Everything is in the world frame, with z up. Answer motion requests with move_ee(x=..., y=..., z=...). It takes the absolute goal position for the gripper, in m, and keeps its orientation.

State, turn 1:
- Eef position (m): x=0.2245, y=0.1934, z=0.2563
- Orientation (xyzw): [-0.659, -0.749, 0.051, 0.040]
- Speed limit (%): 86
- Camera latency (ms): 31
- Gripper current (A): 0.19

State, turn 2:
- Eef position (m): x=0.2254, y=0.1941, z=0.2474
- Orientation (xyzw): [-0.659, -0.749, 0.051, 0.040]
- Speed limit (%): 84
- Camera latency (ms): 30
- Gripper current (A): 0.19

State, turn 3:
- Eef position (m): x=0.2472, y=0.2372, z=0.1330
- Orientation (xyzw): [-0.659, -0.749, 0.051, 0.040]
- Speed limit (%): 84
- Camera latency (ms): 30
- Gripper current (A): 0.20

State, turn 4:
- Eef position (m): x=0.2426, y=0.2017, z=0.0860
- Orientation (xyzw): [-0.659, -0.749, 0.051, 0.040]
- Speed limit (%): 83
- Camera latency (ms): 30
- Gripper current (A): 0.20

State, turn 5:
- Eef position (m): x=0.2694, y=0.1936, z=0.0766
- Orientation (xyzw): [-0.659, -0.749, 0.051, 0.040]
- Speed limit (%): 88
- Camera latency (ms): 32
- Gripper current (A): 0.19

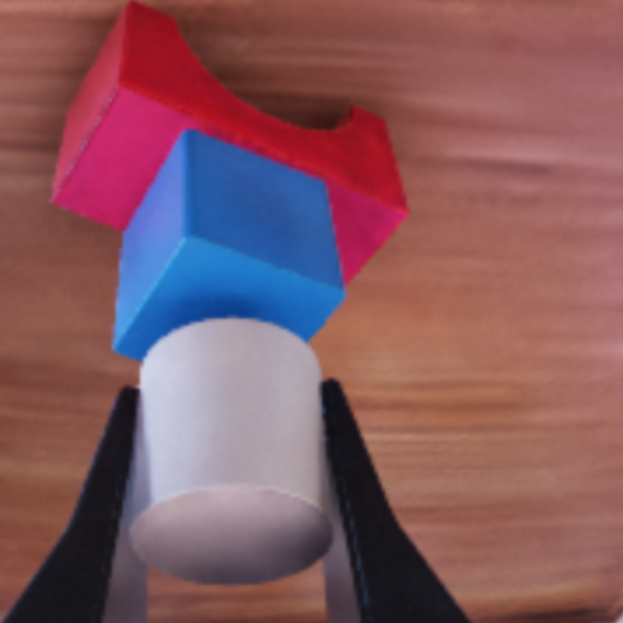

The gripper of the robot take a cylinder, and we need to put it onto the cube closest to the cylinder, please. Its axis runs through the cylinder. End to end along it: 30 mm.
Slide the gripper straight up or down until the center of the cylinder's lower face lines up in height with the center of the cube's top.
move_ee(x=0.2694, y=0.1936, z=0.0681)
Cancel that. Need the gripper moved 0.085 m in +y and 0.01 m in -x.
move_ee(x=0.2594, y=0.2786, z=0.0766)
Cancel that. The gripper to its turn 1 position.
move_ee(x=0.2245, y=0.1934, z=0.2563)
